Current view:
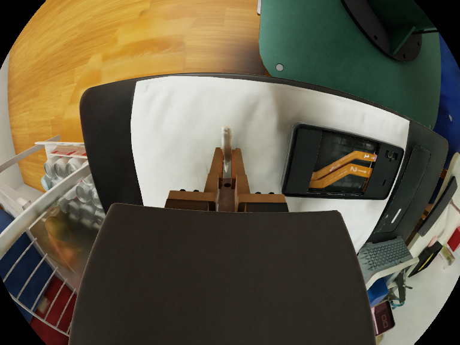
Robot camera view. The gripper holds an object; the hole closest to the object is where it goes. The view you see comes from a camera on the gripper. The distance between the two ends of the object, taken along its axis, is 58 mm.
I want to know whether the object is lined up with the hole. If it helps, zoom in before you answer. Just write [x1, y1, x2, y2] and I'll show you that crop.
[170, 110, 270, 210]
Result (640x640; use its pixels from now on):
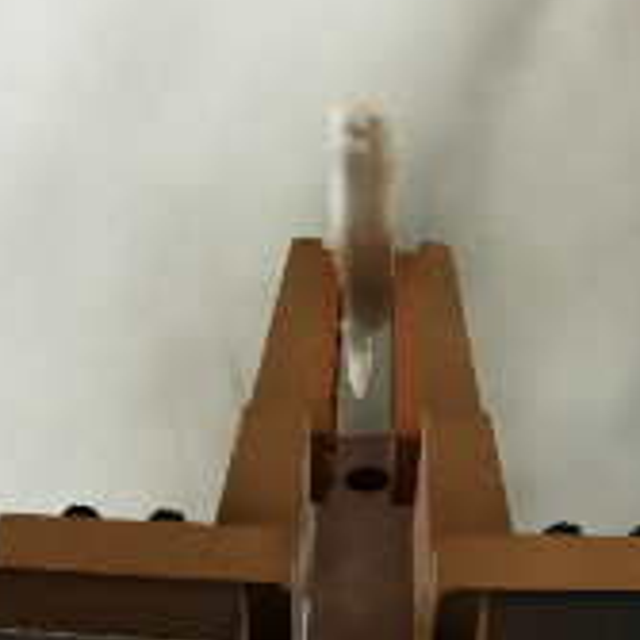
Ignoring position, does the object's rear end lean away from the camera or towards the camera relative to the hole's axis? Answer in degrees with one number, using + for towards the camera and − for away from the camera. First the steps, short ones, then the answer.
If it were straight, the object would be seen about 41° from end-on
It's seen about 34° from end-on
Its rear end leans 41 - 34 = 7° towards the camera, so its leading end points away from the camera
So: 7
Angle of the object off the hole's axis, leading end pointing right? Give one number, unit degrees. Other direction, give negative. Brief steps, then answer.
Leading end at [359, 395]
50 mm back along its center line: [362, 154]
If it were straight, that would be at [311, 128]
The difference has a component of 45.2 px right
At about 8.47 px/mm, that's 45.2 / 8.47 = 5.3 mm
Its rear end leans asin(5.3 / 50) = 6° that way, so its leading end points left
So: -6
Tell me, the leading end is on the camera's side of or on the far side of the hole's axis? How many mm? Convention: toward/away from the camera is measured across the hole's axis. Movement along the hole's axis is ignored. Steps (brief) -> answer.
Leading end at [359, 395], hole at [366, 479]
Gap along the axis ≈ 9.1 mm
Pushed straight in, it lands at [366, 432]
Its miss has a component of 46.2 px away from the camera
Scale that way ≈ 5.1 px/mm
Offset = 46.2 / 5.1 = 9.1 mm
So: 9.1 mm to the far side
